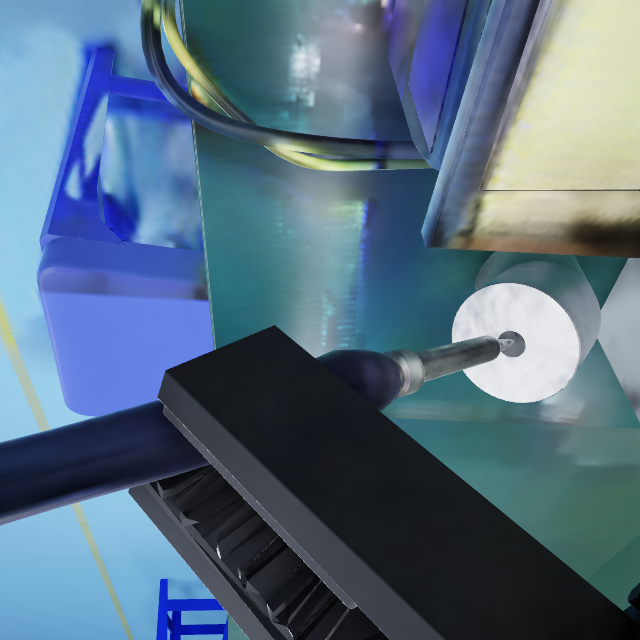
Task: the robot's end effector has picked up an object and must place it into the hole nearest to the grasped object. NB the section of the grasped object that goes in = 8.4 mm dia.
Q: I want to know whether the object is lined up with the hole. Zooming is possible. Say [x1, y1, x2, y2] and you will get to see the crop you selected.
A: [450, 300, 570, 420]
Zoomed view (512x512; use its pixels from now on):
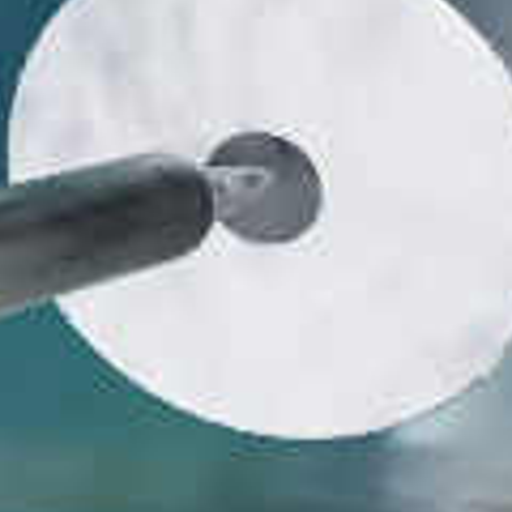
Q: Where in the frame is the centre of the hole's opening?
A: x=261, y=188
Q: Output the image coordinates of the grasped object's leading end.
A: x=272, y=175
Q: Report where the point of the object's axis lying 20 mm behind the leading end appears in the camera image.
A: x=140, y=211
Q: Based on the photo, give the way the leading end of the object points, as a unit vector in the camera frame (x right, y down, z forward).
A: [0.73, -0.11, 0.68]
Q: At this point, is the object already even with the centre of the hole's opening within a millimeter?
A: No
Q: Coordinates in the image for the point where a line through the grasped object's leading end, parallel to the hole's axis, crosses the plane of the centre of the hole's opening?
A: x=300, y=146
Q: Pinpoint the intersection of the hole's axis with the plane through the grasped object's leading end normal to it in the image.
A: x=232, y=218
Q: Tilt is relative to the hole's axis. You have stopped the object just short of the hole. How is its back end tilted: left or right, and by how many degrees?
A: Left, 12°
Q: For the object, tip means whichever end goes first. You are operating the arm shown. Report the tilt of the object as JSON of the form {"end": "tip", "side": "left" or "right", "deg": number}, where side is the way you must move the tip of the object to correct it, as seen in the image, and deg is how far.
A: {"end": "tip", "side": "left", "deg": 12}
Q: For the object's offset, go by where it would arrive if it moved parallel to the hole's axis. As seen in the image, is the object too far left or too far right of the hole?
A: Too far right
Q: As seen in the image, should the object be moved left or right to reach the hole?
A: Left
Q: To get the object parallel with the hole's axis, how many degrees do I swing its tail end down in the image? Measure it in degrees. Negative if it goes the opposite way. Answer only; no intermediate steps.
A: 7
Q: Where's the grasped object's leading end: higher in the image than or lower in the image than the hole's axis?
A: Higher
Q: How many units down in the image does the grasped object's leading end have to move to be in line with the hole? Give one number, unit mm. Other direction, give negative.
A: 4
